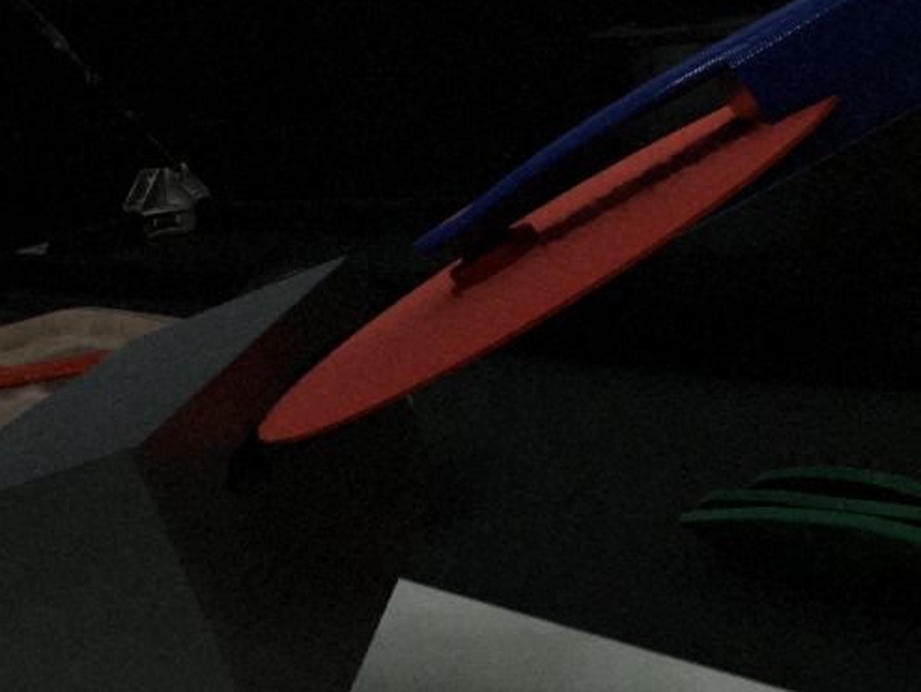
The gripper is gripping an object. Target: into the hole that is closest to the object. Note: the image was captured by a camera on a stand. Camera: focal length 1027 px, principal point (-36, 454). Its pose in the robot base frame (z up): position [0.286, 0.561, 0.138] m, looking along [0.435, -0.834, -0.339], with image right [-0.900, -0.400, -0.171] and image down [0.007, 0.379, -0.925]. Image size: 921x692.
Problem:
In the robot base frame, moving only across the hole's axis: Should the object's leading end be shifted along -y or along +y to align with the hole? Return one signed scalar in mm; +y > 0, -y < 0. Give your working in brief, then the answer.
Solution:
Move toward the bottom of the picture ≈ -1.7 mm, along [-0.28, 0.29, -0.92]
Move to the far side ≈ 18.8 mm, along [-0.21, -0.95, -0.23]
y: -1.7 × 0.29 + 18.8 × -0.95 = -18.4 mm
Answer: -18.4
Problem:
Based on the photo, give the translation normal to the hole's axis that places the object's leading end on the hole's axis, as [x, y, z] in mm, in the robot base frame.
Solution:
[-3.4, -18.3, -2.9]
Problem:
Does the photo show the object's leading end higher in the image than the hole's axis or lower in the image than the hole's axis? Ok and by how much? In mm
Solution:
lower, 1.7 mm
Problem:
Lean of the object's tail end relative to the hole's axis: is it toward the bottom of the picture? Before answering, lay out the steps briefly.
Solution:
Leading end at (261, 425)
50 mm back along its center line: (703, 154)
If it were straight, that would be at (774, 268)
The difference has a component of 134.2 px toward the top of the picture
At about 10.76 px/mm, that's 134.2 / 10.76 = 12.5 mm
Its tail end leans asin(12.5 / 50) = 14° that way, so its leading end points toward the bottom of the picture
Answer: no
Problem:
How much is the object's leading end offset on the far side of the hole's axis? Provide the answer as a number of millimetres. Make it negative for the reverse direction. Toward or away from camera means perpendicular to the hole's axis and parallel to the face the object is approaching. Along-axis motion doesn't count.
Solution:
-18.8
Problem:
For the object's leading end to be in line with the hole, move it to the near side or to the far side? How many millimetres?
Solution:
far side, 18.8 mm
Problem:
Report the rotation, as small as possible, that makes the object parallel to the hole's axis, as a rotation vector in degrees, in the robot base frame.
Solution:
[-5, -11, -11]
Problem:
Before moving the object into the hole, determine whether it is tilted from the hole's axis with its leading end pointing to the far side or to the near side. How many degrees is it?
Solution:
near side, 8°
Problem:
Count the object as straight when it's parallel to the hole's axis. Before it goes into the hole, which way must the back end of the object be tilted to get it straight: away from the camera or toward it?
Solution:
The back end must be tilted 8° toward the camera.
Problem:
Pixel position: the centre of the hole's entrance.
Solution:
(303, 398)
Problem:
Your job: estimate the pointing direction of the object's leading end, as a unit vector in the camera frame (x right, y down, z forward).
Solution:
[-0.72, 0.51, 0.47]
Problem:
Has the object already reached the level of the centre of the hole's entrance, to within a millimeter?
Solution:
yes
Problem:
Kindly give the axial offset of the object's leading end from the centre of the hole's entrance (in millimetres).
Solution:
1.0 mm
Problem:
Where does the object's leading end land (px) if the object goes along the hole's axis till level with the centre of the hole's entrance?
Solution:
(253, 428)
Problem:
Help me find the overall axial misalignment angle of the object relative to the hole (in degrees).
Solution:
17°
